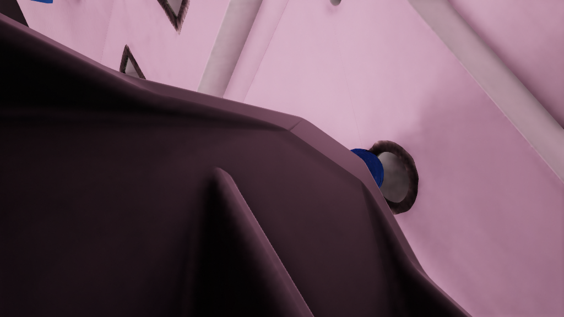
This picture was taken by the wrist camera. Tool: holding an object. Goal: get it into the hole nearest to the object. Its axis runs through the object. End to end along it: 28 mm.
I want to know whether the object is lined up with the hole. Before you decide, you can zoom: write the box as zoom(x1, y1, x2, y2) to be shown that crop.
zoom(320, 110, 450, 240)
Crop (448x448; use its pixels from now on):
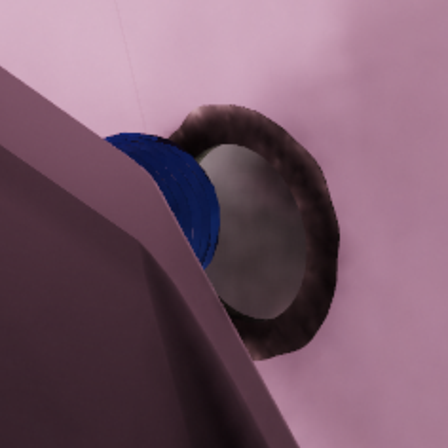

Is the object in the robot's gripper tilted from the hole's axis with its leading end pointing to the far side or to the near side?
far side

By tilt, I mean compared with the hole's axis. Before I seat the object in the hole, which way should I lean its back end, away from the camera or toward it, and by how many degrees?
Away from the camera, by 27 degrees.

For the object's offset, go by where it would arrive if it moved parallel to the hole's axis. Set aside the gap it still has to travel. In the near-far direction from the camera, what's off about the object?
It's too far from the camera.

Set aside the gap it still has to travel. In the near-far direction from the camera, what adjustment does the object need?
Move it nearer the camera.
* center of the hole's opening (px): [239, 233]
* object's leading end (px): [140, 215]
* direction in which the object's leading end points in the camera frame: [0.46, -0.12, 0.88]
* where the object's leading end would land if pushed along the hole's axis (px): [197, 200]
